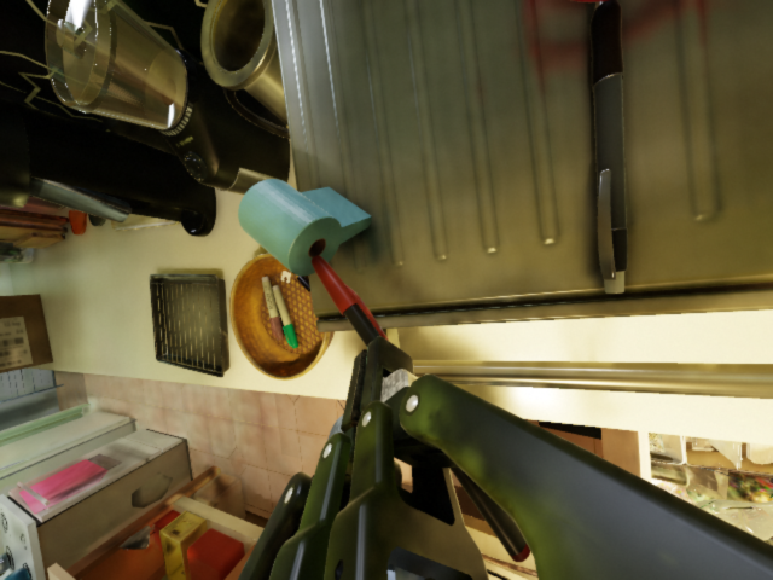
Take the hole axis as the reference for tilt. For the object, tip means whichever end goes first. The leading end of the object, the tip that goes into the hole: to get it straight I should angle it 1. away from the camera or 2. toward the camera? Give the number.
2
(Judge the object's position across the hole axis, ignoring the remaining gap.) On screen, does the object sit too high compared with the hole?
No
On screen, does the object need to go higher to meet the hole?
Yes
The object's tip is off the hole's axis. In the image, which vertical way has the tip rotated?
Up
